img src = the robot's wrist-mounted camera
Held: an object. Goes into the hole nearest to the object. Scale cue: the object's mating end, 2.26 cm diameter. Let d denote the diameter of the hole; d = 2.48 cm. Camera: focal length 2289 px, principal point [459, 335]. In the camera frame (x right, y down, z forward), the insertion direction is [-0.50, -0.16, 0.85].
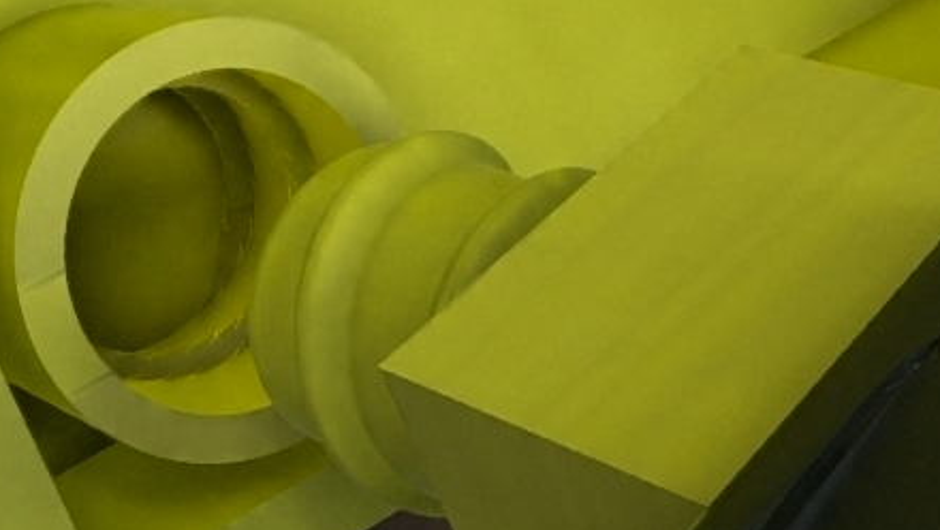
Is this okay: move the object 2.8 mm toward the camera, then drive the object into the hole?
No. Swing the object's tail end 3° up in the image and 13° toward the camera, pivoting on its leading end. Then make that move, and guide it straight in.
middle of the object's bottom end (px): [369, 292]
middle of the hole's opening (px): [230, 243]
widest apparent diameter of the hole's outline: 351 px
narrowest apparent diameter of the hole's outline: 316 px
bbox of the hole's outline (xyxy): [66, 69, 382, 415]
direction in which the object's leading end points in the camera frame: [-0.66, -0.26, 0.71]
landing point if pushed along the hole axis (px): [262, 258]
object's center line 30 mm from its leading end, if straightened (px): [628, 373]
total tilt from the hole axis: 14°
